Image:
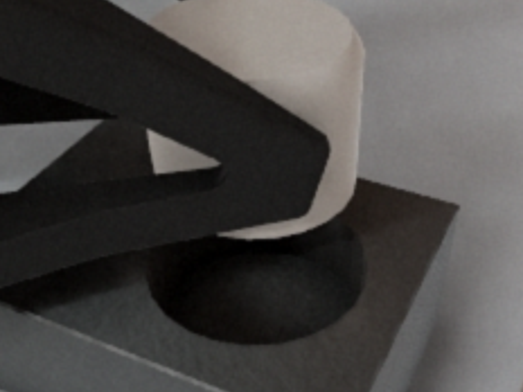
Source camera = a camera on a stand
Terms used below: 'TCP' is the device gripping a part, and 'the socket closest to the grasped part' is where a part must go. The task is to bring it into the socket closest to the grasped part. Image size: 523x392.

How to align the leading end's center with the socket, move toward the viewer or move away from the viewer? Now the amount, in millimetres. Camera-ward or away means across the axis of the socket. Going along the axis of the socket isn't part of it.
toward, 9.0 mm
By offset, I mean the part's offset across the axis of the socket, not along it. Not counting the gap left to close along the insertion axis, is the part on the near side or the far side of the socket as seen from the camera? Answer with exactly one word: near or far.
far
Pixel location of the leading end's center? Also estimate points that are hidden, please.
[256, 176]
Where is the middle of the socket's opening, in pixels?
[256, 261]
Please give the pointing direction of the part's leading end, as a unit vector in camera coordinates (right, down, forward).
[0.01, 0.72, 0.70]
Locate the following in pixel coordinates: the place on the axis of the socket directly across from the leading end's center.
[251, 207]
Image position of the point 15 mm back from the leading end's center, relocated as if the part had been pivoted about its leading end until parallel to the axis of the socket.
[250, 107]
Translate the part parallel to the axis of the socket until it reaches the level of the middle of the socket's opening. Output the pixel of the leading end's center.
[261, 230]
